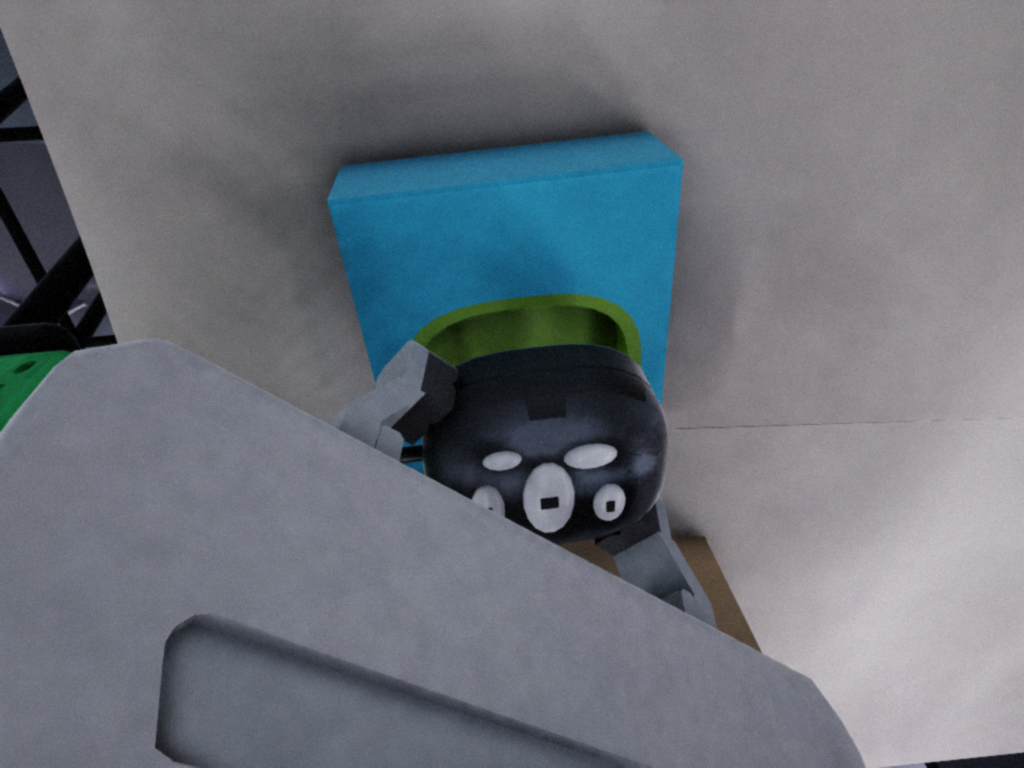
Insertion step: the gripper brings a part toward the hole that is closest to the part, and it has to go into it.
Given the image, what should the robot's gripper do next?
Swing the part's rear end 3 degrees to the far side, pivoting on its leading end. Move the part 1.0 mm left and 0.9 mm to the far side. Then slide it straight in.

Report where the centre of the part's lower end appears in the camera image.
(537, 422)

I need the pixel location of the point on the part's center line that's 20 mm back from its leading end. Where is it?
(547, 467)

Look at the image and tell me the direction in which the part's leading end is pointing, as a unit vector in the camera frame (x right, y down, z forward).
[-0.10, -0.55, 0.83]

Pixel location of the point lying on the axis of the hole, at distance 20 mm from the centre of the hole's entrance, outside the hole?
(534, 423)

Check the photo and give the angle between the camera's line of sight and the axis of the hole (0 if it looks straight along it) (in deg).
37

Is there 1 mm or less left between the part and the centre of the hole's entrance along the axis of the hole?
no

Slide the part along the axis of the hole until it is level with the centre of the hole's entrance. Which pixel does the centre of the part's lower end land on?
(527, 382)

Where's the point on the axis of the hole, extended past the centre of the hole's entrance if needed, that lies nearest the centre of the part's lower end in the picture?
(534, 425)

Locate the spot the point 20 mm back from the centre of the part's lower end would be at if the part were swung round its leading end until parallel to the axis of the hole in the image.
(548, 469)

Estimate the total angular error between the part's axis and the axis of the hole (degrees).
3
